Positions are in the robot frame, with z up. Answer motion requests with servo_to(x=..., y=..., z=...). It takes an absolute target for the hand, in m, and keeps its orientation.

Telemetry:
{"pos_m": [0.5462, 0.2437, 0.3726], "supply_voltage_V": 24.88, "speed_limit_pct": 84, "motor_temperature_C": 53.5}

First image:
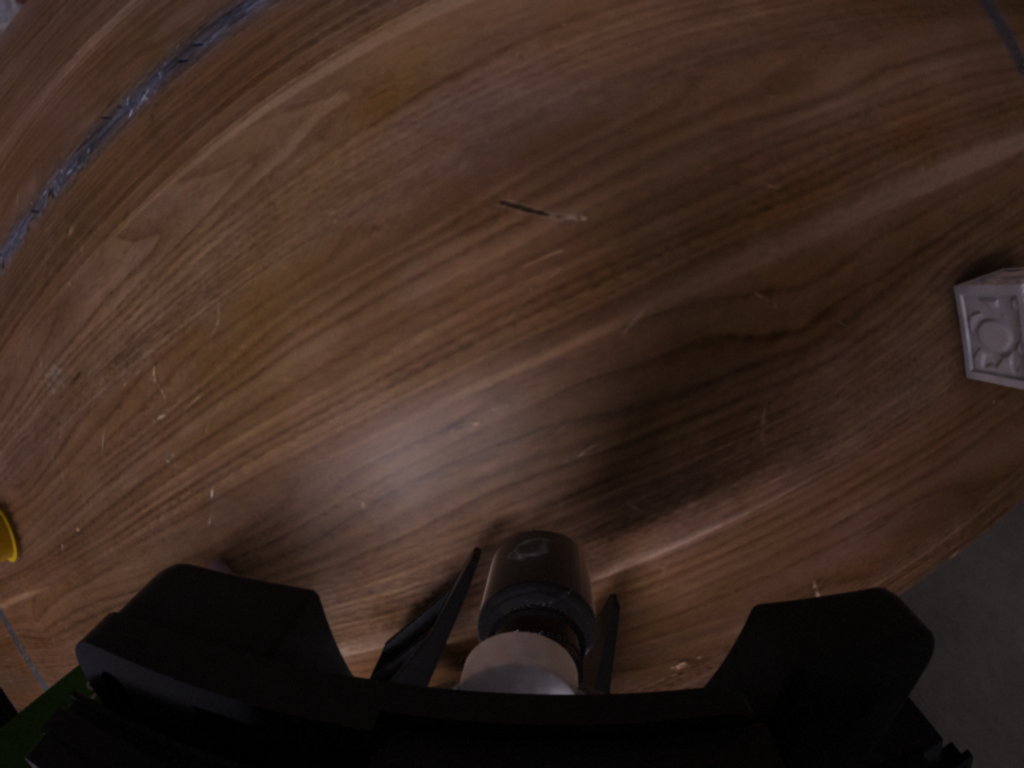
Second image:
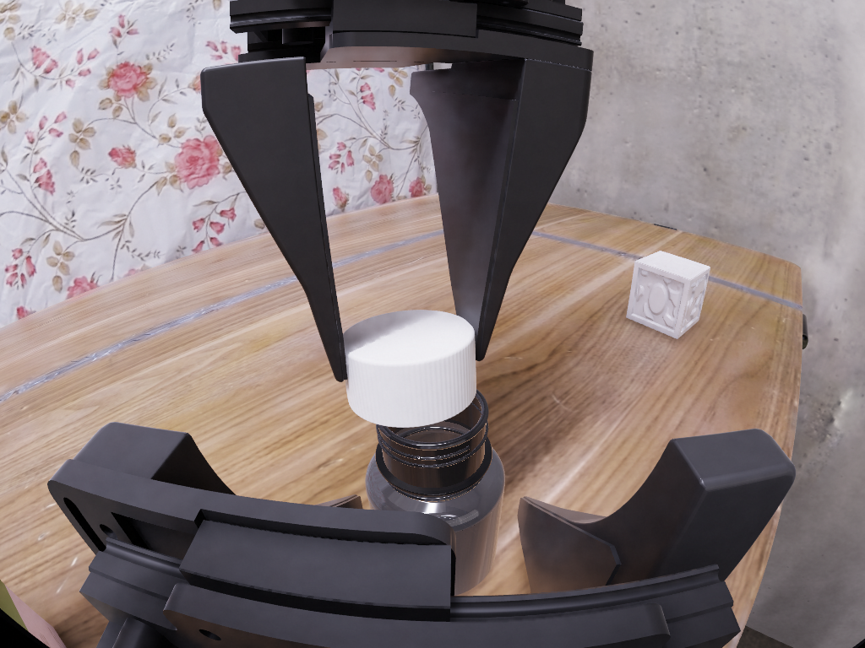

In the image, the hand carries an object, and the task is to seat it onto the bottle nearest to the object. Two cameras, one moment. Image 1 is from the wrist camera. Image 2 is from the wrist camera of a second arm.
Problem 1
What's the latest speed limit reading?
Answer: 84%
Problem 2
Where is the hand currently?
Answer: [0.5462, 0.2437, 0.3726]
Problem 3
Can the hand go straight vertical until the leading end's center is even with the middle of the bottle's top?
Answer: servo_to(x=0.5462, y=0.2437, z=0.3686)
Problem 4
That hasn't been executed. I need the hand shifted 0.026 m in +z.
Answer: servo_to(x=0.5462, y=0.2437, z=0.3986)
